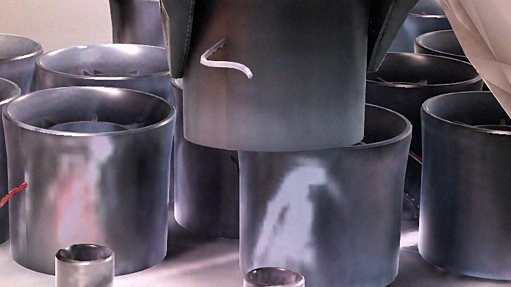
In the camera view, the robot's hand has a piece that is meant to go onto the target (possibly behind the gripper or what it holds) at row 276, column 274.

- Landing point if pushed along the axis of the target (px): [269, 269]
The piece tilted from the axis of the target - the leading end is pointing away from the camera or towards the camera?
Towards
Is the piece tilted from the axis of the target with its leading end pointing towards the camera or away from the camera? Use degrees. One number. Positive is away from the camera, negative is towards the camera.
-5.9
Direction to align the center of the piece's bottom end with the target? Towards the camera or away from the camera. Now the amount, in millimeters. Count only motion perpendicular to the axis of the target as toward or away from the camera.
Towards, 5.6 mm
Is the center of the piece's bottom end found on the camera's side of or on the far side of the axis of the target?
Far side
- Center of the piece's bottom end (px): [273, 136]
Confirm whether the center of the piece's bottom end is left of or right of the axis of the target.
Left
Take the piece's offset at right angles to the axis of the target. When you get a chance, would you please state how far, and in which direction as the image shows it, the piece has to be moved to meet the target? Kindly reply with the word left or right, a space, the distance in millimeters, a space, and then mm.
right 1.5 mm
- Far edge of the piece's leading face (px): [274, 121]
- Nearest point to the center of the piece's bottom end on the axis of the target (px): [278, 141]
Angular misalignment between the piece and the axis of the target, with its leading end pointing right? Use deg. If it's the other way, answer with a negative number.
1.3
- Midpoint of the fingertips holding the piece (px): [265, 40]
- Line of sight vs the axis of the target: 69.6°
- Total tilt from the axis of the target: 6.0°
